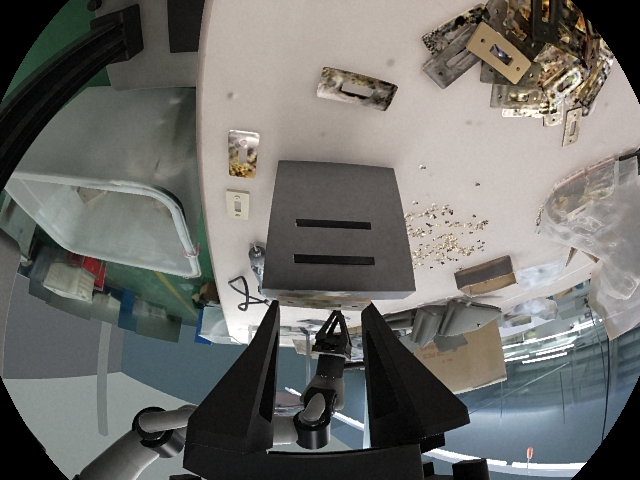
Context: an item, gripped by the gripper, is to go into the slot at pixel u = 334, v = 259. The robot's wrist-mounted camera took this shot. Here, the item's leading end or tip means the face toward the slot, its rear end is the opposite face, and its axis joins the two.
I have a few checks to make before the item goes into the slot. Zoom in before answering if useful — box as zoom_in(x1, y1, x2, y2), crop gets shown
zoom_in(210, 200, 410, 400)
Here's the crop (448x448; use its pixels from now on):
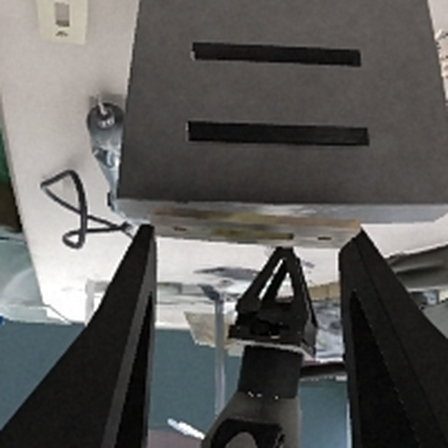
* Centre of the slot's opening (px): (279, 134)
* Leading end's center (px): (250, 240)
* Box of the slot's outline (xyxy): [186, 121, 369, 146]
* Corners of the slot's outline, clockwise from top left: (187, 121), (367, 127), (369, 146), (186, 140)
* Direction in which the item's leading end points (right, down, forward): [-0.05, 0.49, 0.87]
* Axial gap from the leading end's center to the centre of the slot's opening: 2.5 mm
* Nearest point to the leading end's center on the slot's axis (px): (280, 130)
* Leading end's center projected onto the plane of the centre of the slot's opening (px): (249, 242)

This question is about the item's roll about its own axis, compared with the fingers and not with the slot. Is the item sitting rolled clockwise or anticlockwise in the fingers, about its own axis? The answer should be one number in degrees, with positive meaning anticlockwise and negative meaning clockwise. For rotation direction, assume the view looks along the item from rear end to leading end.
-4

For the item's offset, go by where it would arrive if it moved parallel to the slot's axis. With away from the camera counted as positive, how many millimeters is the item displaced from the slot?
-30.7 mm

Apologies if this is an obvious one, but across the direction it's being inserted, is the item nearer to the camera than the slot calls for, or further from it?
nearer

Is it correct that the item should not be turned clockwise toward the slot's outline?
Yes

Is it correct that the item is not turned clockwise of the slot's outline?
No

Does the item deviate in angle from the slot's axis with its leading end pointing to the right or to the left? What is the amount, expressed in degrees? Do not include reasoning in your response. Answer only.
2° right
